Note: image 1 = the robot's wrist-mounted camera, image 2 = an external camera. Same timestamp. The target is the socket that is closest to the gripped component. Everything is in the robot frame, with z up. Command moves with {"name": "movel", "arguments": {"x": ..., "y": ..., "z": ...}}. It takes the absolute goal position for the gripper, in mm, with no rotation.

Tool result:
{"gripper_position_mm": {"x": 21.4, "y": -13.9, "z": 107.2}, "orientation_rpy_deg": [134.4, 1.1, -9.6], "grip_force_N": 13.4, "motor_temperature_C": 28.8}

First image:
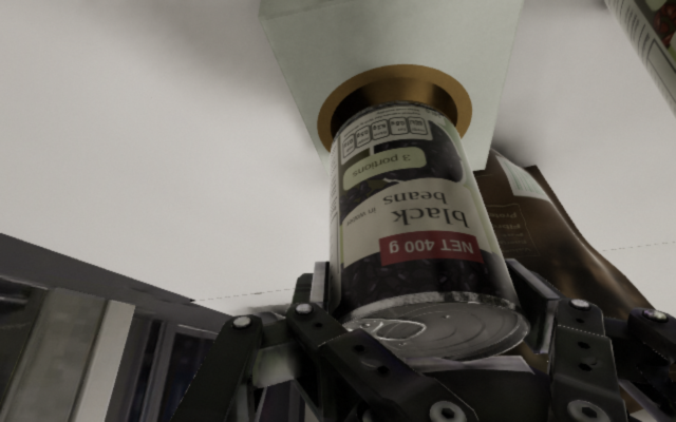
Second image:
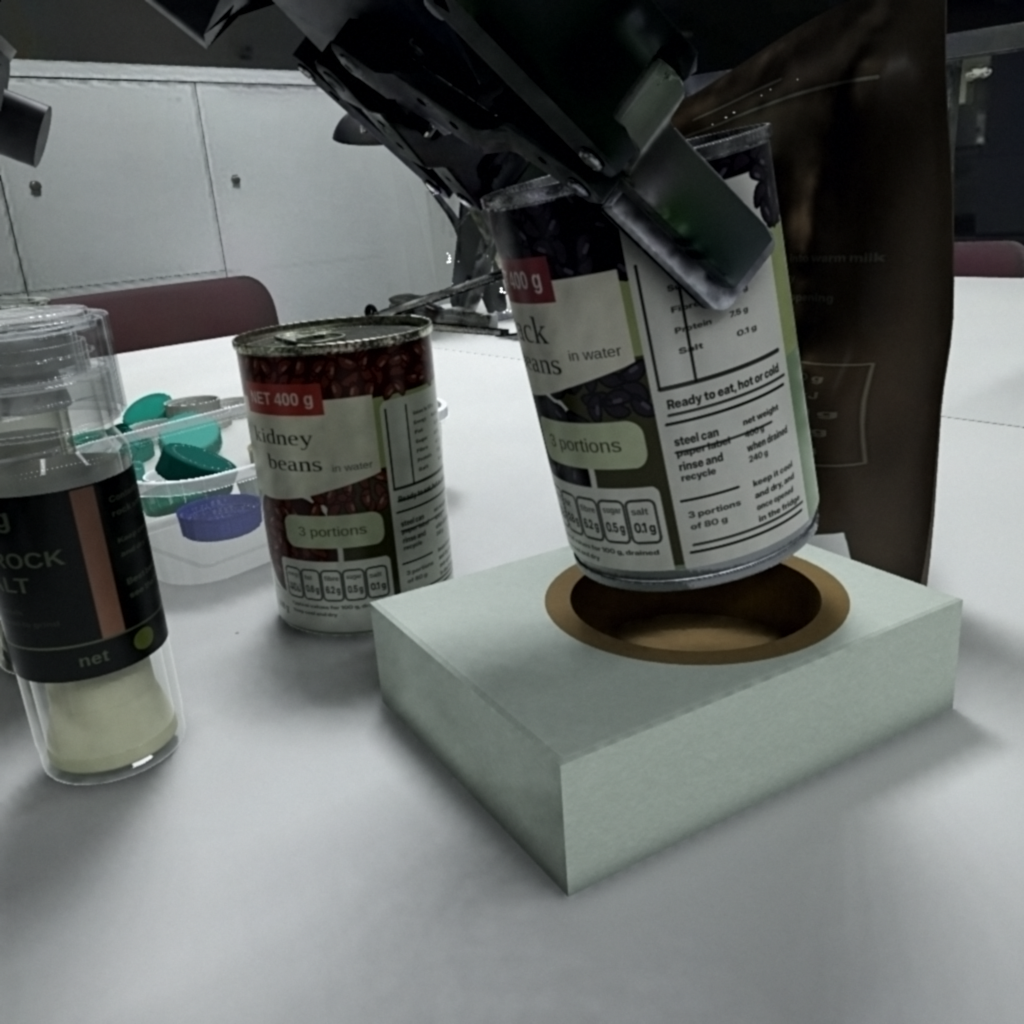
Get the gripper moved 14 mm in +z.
{"name": "movel", "arguments": {"x": 21.4, "y": -13.9, "z": 121.2}}
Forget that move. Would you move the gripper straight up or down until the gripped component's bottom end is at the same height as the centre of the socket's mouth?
{"name": "movel", "arguments": {"x": 21.4, "y": -13.9, "z": 87.1}}
